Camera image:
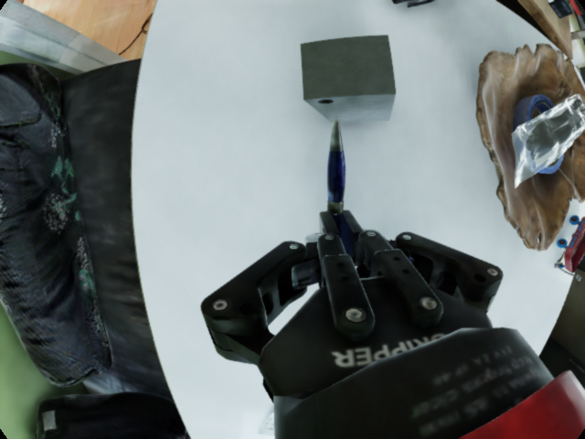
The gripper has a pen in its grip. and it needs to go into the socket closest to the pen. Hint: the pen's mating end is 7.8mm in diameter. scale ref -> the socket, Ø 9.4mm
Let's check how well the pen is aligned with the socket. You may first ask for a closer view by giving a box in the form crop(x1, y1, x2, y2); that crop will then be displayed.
crop(280, 70, 380, 170)
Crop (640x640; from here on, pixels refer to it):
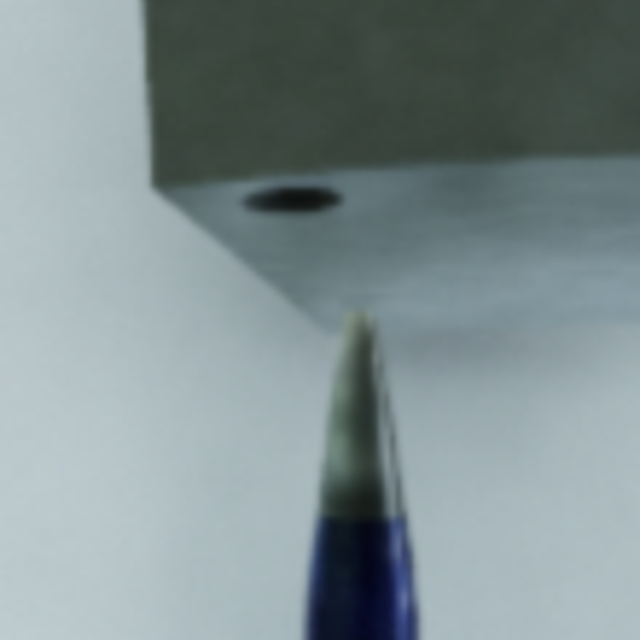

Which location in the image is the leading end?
(358, 311)

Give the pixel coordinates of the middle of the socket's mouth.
(291, 200)

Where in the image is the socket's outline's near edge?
(289, 187)

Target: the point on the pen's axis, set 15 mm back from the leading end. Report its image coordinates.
(360, 470)

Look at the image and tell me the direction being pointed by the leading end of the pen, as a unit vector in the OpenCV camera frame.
[-0.05, -0.90, -0.43]

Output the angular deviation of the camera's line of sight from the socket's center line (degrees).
75

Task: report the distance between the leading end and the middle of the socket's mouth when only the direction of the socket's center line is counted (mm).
10.4

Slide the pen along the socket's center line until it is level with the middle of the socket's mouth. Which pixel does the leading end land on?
(352, 203)

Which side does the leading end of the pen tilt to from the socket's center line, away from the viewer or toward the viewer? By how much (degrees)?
13 degrees toward

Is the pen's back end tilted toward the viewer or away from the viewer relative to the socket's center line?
away

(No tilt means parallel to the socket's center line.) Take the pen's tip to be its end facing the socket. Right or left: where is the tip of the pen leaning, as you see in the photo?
right

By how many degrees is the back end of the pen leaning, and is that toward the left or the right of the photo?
2°, toward the left.

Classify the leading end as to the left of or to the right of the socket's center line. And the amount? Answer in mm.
5.6 mm right

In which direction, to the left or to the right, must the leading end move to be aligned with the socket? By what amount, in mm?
5.6 mm left
